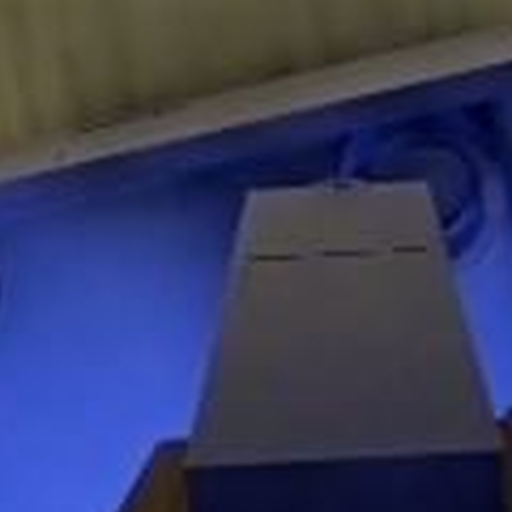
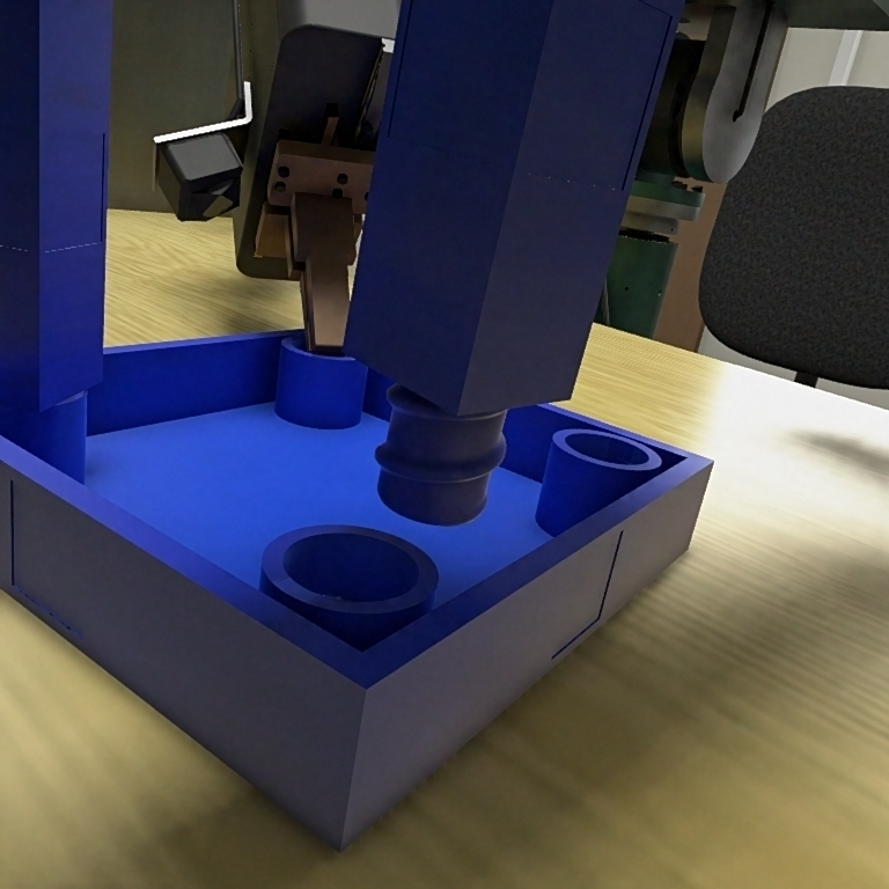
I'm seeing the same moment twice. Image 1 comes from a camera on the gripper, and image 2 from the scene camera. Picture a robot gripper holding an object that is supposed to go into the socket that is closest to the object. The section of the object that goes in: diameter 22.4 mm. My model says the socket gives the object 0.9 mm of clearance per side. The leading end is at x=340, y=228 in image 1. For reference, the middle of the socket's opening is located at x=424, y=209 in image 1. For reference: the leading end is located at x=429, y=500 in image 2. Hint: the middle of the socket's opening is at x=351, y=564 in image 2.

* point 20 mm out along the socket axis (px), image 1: x=433, y=245
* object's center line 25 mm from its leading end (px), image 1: x=341, y=270
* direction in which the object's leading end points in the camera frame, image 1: [-0.02, -0.41, 0.91]
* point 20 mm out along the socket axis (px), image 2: x=367, y=461
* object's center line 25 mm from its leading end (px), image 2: x=458, y=376
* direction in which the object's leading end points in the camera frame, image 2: [-0.21, 0.91, 0.37]
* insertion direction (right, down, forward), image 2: [-0.17, 0.93, 0.33]
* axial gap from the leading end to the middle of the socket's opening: 9.7 mm
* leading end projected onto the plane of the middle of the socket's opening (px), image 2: x=421, y=546
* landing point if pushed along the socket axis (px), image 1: x=339, y=211

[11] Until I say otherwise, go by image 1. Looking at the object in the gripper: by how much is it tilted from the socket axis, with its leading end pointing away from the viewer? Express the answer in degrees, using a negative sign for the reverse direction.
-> 3

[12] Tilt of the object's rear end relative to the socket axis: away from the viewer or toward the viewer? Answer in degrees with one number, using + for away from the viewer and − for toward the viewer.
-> -3

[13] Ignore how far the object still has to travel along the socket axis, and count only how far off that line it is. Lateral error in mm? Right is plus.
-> -16.5 mm
